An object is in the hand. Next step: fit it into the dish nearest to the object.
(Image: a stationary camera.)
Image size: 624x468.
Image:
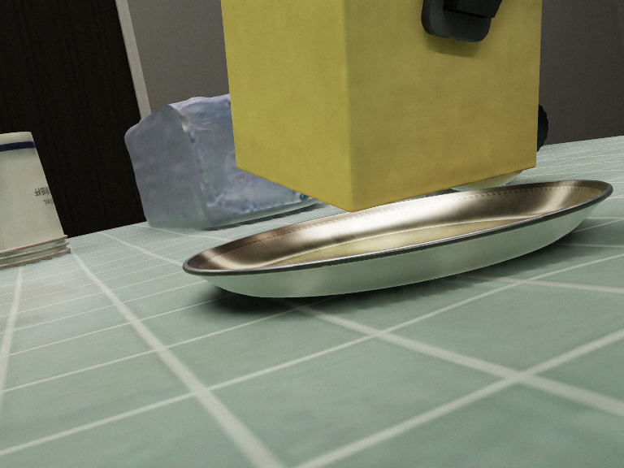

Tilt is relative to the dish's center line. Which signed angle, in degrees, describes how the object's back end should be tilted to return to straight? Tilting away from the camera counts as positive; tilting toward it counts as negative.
+12°
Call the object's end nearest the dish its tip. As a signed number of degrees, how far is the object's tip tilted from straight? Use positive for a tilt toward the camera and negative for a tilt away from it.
-12°
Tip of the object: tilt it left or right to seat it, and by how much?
Right by 8°
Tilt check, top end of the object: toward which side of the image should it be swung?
Left
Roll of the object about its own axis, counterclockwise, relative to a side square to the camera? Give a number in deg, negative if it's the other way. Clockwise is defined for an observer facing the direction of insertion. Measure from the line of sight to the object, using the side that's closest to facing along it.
36
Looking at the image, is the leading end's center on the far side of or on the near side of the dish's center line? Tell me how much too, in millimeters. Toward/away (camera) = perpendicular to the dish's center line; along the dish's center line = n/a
Can't tell exactly from this view: probably between 10.0 mm to the near side and 3.0 mm to the far side. I'd look again from closer, or from another side.
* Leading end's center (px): (379, 168)
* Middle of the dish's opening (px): (389, 221)
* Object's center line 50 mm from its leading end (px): (373, 11)
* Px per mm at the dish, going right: 3.0
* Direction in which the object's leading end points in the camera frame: [0.06, 0.94, 0.32]
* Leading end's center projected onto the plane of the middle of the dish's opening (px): (388, 221)
